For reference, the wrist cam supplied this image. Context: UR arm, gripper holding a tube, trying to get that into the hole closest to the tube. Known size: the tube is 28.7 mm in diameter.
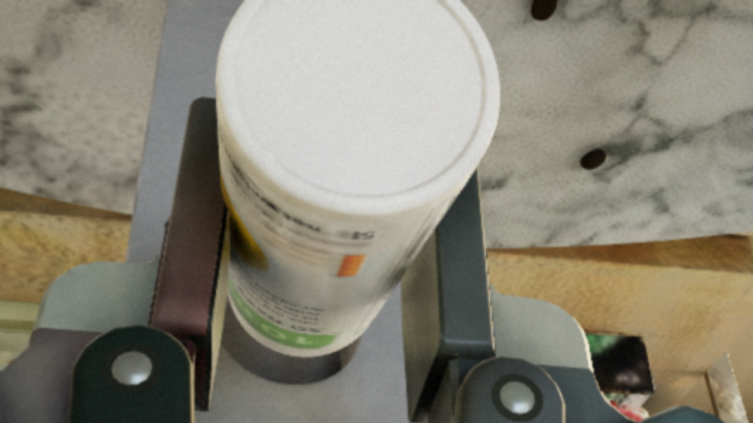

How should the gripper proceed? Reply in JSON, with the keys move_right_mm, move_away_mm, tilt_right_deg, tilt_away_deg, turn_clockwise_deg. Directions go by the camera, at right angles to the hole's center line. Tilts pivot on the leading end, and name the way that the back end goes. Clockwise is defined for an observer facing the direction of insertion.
{"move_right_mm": -0.5, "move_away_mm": 0.6, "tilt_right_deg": 1, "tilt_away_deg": 22, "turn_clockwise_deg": 0}
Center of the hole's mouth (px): [289, 317]
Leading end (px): [305, 280]
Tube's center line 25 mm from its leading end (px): [316, 241]
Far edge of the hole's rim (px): [310, 261]
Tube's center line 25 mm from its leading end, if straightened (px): [338, 194]
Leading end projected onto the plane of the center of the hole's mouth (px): [290, 320]
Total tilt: 22°
